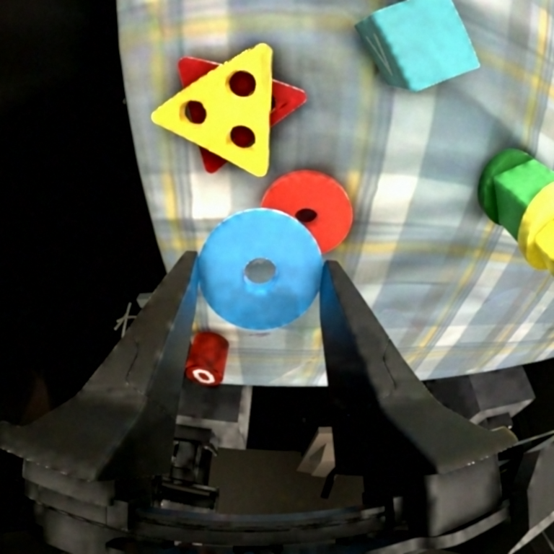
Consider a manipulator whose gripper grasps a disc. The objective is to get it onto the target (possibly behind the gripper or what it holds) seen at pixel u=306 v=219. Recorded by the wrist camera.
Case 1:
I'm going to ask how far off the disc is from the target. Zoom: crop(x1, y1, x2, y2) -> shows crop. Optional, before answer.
crop(120, 100, 400, 380)
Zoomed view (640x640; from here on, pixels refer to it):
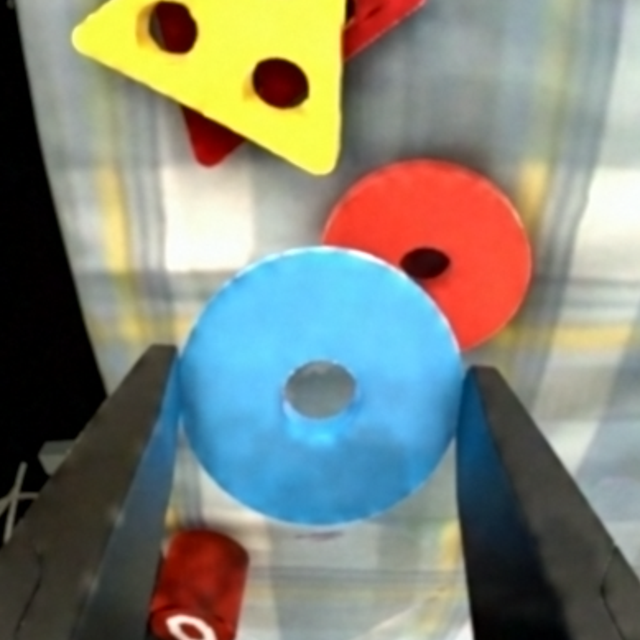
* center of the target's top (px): (425, 272)
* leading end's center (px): (319, 383)
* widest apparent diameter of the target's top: 212 px
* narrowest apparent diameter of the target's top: 184 px
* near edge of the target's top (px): (432, 171)
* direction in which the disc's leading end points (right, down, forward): [-0.09, -0.32, 0.94]
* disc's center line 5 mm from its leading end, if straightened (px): (316, 404)
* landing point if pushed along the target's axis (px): (336, 270)
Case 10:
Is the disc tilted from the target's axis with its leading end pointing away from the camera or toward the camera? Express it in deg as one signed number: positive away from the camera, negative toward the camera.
22.6
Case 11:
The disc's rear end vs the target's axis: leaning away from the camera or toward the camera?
toward
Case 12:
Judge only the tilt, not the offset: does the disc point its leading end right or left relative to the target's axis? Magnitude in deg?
left, 7.3 degrees
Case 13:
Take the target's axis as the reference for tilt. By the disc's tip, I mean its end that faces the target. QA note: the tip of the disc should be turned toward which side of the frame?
Right
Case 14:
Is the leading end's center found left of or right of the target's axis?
left
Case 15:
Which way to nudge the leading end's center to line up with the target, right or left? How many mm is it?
right, 18 mm
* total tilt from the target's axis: 23.7 degrees
